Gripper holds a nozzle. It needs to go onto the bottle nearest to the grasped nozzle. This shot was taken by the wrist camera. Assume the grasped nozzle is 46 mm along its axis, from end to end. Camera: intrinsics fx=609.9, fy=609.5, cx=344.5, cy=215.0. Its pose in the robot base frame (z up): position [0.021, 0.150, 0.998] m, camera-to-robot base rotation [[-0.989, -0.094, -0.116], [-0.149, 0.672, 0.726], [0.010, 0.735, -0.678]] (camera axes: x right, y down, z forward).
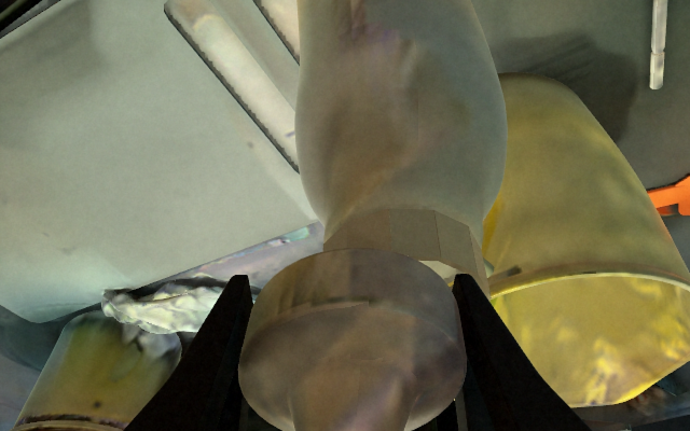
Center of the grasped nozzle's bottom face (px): (354, 321)
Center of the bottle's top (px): (404, 308)
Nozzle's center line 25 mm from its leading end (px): (358, 419)
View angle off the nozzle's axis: 44°
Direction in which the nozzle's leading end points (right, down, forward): [-0.02, -0.57, 0.82]
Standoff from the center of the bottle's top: 7.0 mm
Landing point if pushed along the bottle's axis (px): (353, 294)
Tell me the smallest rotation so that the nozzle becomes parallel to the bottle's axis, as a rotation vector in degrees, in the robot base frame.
[-13, -1, 0]
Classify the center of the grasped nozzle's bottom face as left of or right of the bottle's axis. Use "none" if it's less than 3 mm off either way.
Left
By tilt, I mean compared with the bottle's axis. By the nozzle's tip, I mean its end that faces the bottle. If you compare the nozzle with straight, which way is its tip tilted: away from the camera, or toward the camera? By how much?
Away from the camera, 13 degrees
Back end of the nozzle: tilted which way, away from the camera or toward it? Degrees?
Toward the camera, 13°
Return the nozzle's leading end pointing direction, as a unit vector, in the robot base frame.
[-0.02, 0.22, -0.98]
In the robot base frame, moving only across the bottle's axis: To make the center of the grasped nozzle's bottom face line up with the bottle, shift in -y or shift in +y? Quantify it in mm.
+y, 3.8 mm
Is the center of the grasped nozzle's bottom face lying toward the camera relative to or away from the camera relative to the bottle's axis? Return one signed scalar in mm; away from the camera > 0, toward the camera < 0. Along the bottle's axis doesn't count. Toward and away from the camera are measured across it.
-6.4
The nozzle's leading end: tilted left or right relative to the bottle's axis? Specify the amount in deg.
Left, 1°
